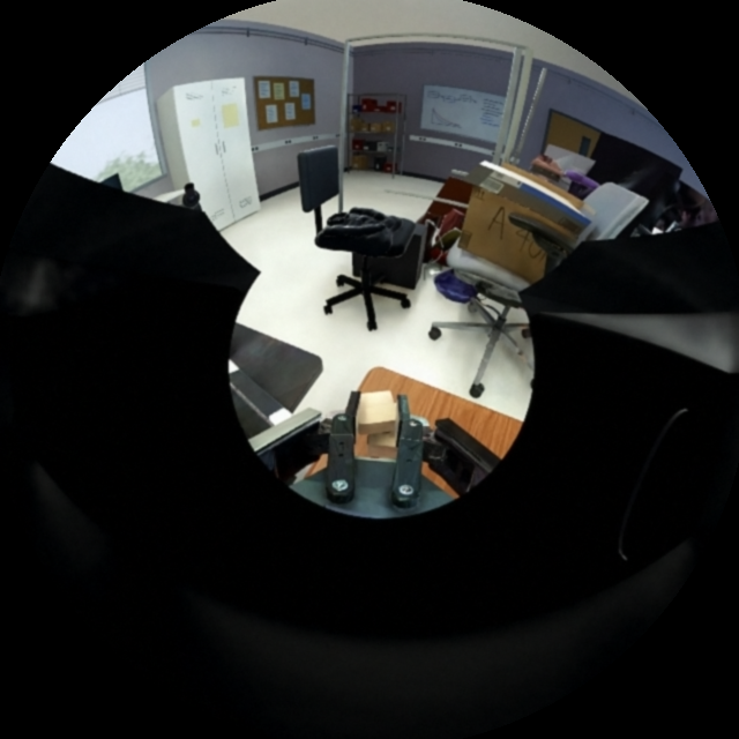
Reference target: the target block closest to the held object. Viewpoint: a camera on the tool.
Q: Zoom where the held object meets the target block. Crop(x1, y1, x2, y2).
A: crop(300, 350, 420, 470)
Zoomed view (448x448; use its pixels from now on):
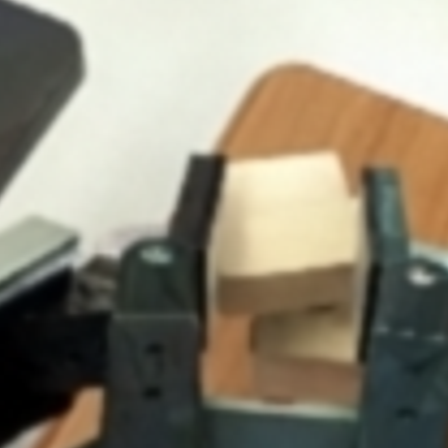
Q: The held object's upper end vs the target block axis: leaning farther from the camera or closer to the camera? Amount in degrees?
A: Farther, 10 degrees
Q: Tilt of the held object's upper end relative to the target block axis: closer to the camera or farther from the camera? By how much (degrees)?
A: Farther, 10 degrees
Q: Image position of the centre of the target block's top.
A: (322, 293)
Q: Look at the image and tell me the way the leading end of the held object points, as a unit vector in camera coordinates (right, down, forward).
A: [-0.03, 0.73, 0.68]
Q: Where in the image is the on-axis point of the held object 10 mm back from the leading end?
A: (279, 224)
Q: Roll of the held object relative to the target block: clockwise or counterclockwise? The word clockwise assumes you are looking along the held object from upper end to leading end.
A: Counterclockwise
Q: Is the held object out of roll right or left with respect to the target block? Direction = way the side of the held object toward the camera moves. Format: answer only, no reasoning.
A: Right
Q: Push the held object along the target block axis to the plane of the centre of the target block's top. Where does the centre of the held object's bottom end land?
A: (275, 274)
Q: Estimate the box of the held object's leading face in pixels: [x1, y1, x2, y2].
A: [196, 193, 362, 321]
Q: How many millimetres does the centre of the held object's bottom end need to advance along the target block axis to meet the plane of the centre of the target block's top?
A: 9.6 mm
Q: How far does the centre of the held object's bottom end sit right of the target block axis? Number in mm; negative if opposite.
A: -10.8
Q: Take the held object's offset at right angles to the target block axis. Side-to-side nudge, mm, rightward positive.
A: 10.8 mm
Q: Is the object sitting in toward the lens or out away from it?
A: out
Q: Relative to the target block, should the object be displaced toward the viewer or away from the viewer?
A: Toward the viewer
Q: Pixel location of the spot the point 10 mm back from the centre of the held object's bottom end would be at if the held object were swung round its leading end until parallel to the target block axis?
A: (278, 232)
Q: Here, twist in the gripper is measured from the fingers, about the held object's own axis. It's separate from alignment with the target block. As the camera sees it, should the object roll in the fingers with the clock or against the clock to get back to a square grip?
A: with the clock
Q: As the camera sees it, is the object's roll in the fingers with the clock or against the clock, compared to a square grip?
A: against the clock
